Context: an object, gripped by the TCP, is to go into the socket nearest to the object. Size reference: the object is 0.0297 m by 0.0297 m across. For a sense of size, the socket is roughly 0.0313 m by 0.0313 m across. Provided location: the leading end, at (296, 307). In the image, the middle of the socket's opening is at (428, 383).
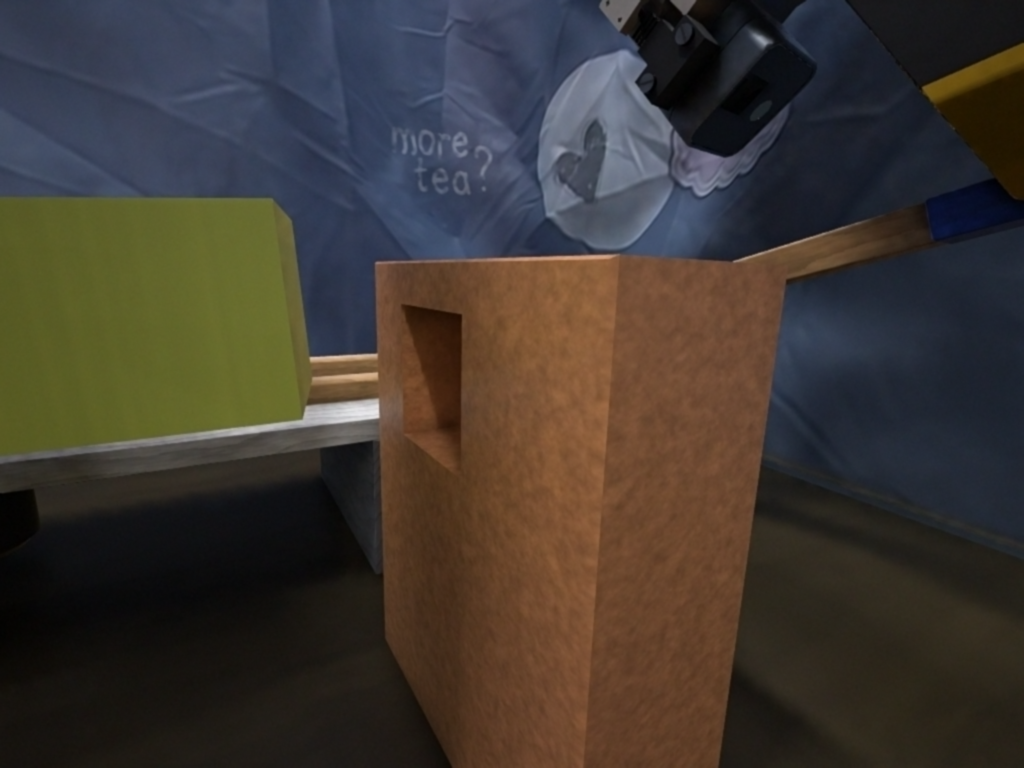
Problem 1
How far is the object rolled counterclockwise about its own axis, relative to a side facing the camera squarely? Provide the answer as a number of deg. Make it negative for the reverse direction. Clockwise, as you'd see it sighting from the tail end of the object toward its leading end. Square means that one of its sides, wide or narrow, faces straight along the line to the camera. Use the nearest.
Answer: -3
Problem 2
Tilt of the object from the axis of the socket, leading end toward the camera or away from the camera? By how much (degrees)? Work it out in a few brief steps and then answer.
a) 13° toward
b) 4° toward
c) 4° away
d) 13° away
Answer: If it were straight, the object would be seen about 81° from end-on
It's seen about 94° from end-on
Its tail end leans 94 - 81 = 13° away from the camera, so its leading end points toward the camera
Answer: a
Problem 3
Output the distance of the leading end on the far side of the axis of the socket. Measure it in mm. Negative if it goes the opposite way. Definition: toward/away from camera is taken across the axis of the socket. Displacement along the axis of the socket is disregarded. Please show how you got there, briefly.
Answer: Leading end at (296, 307), socket at (428, 383)
Gap along the axis ≈ 26.3 mm
Pushed straight in, it lands at (445, 306)
Its miss has a component of 21.8 px toward the camera
Scale that way ≈ 1.99 px/mm
Offset = 21.8 / 1.99 = 11.0 mm
Answer: -11.0
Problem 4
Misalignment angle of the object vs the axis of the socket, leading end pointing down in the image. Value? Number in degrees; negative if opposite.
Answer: -2
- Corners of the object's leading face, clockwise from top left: (271, 198), (291, 220), (312, 379), (302, 419)
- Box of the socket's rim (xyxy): [401, 303, 461, 479]
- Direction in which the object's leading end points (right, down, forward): [0.95, -0.11, 0.30]
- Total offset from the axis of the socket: 18.6 mm
